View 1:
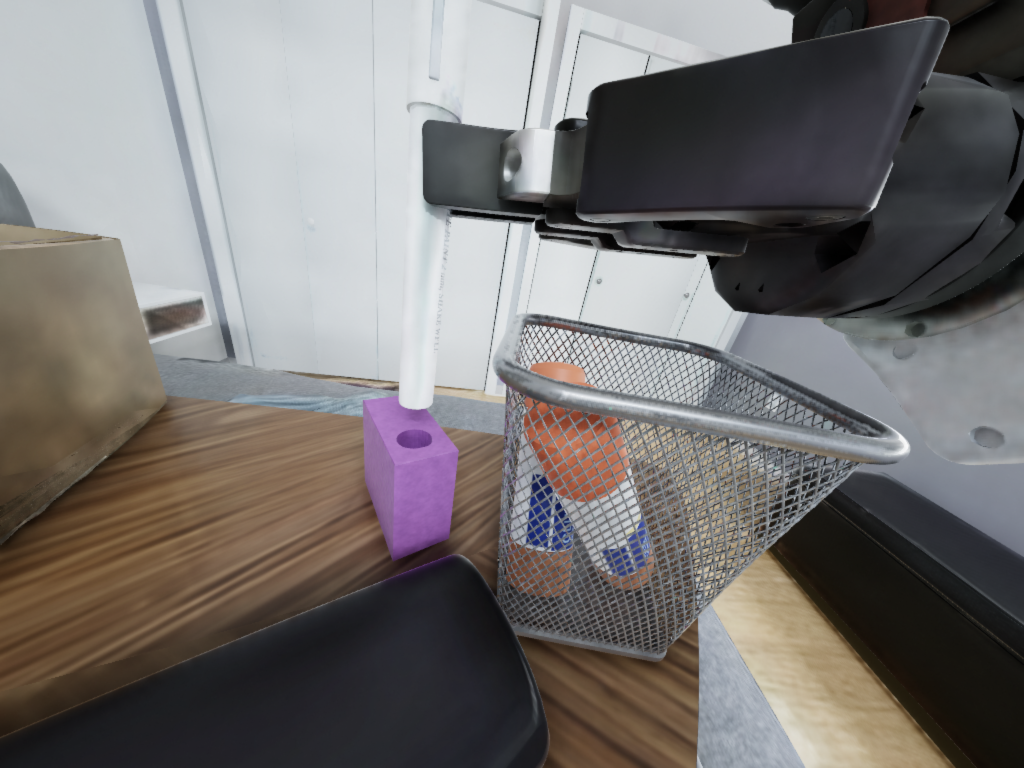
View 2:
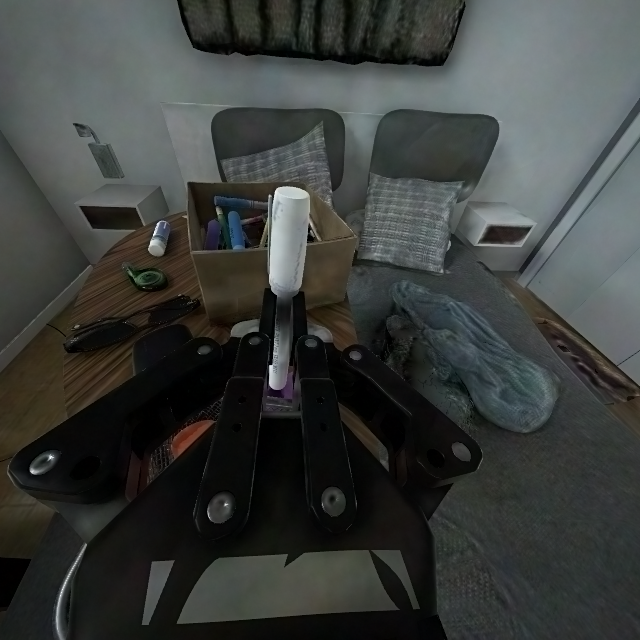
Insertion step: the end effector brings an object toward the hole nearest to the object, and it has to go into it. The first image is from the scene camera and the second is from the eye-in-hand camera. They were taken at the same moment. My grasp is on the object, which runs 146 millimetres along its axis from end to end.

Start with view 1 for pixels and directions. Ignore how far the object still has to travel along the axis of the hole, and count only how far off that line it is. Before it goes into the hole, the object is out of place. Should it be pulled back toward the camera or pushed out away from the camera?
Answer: Pulled back
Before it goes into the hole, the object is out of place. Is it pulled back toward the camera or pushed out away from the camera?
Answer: Pushed out
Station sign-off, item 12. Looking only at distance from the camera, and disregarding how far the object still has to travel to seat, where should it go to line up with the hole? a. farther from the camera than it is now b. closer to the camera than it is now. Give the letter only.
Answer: b
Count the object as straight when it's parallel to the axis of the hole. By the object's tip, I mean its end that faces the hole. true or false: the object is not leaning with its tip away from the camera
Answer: true
